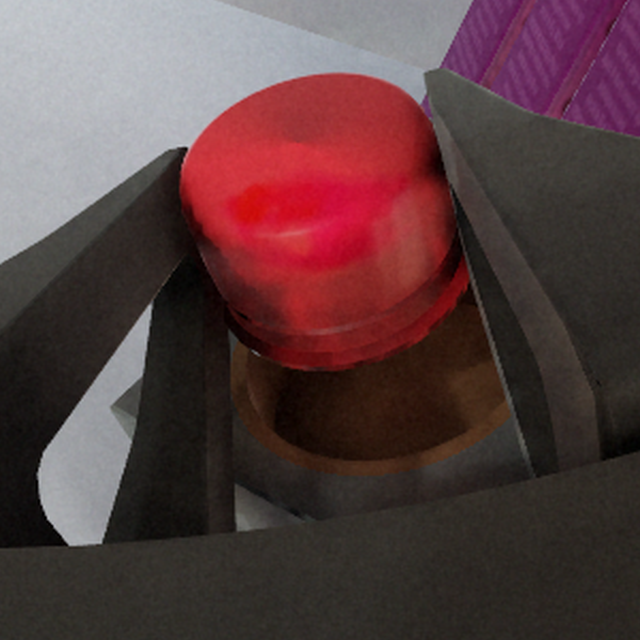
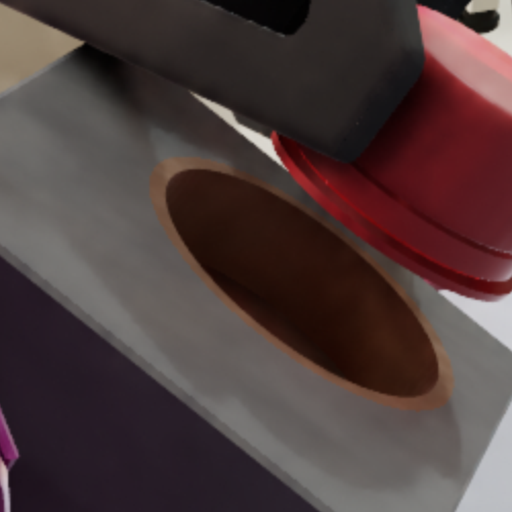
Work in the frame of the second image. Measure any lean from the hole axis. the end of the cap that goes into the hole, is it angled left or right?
right
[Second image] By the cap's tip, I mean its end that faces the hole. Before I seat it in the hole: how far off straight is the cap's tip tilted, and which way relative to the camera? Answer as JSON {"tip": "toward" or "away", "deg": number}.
{"tip": "toward", "deg": 3}
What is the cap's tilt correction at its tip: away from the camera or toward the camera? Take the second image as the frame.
The tip needs 3° away from the camera.
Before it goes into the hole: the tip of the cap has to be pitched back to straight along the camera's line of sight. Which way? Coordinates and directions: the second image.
Away from the lens
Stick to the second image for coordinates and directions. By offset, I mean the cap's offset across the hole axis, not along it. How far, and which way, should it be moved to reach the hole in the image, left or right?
2.8 mm left
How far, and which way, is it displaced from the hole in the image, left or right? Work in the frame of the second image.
2.8 mm right
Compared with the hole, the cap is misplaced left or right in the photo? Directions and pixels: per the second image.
Right
